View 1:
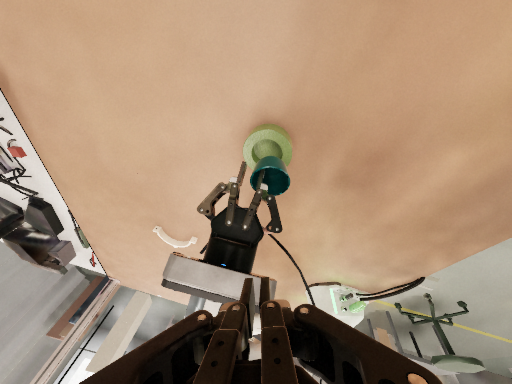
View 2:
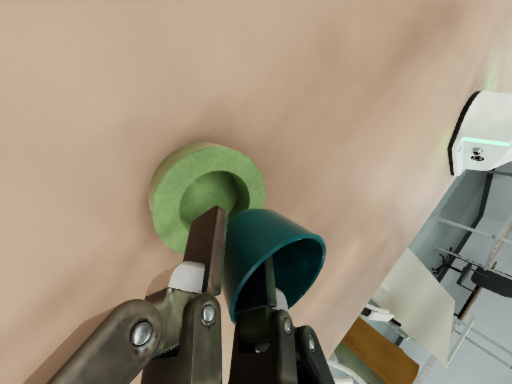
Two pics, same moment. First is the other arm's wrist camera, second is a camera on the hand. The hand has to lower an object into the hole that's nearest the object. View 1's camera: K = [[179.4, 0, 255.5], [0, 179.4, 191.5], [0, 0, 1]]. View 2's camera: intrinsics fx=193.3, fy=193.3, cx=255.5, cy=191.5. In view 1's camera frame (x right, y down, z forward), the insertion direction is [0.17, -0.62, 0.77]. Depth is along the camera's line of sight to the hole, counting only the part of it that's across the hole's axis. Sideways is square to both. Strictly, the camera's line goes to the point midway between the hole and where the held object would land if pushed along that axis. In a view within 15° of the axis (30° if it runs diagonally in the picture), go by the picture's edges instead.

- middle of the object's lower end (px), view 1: (270, 166)
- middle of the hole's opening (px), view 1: (266, 154)
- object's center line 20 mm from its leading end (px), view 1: (270, 173)
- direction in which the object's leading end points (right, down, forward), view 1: [0.09, -0.71, 0.70]
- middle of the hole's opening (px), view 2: (217, 206)
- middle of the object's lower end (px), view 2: (245, 234)
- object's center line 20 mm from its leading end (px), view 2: (260, 253)
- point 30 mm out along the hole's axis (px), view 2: (233, 222)
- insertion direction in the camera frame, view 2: [-0.52, -0.31, 0.80]
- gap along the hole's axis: 0.0341 m
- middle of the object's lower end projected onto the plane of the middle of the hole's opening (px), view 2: (226, 215)
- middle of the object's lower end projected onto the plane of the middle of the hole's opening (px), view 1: (272, 157)
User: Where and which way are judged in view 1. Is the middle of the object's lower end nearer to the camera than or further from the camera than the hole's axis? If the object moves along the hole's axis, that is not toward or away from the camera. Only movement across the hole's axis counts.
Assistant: further
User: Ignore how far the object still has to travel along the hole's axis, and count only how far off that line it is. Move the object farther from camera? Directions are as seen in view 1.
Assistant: No
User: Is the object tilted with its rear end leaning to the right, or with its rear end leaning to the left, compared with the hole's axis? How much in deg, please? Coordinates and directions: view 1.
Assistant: 5° right
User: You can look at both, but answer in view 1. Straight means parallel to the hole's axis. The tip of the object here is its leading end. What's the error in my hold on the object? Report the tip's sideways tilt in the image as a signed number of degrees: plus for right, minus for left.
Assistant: -5°
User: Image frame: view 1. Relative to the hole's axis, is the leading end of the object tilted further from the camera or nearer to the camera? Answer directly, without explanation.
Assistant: nearer
